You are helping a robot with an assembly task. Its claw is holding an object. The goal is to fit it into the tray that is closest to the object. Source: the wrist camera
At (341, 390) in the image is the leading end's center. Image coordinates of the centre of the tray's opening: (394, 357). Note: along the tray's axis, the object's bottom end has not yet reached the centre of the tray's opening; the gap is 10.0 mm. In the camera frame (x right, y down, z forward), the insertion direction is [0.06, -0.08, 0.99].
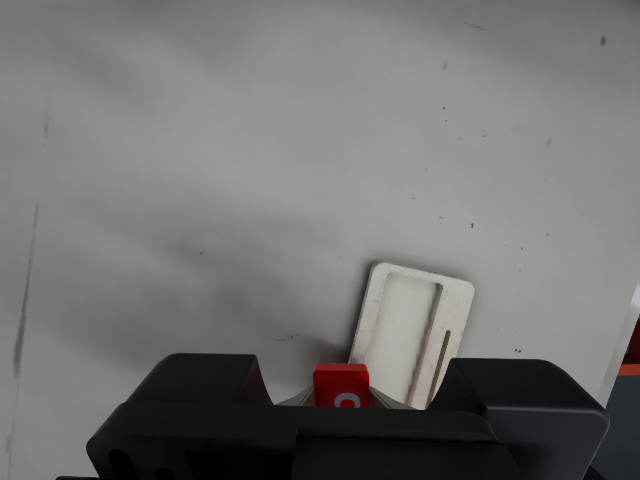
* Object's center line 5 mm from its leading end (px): (341, 395)
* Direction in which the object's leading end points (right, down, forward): [0.06, 0.04, 1.00]
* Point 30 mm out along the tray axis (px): (408, 390)
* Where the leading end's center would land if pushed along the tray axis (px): (340, 379)
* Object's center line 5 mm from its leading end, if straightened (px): (341, 396)
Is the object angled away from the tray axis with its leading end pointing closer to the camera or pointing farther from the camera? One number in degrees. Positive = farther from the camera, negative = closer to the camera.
7.1
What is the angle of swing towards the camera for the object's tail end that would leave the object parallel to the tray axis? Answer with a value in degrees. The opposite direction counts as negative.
-7.1
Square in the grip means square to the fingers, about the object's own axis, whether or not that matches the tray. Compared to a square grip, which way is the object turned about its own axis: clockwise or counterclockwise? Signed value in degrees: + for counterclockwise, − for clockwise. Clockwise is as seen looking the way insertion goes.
0.9
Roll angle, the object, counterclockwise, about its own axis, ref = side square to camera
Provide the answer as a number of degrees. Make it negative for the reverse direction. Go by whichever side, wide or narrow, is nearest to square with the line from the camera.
-1.3
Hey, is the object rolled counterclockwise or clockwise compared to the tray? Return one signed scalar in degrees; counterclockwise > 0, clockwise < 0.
14.0
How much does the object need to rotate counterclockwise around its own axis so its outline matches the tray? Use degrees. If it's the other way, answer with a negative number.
-14.0
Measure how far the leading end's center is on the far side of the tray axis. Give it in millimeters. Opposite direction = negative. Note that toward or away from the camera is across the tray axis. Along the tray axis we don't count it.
8.2
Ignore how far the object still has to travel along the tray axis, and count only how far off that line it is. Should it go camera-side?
Yes.
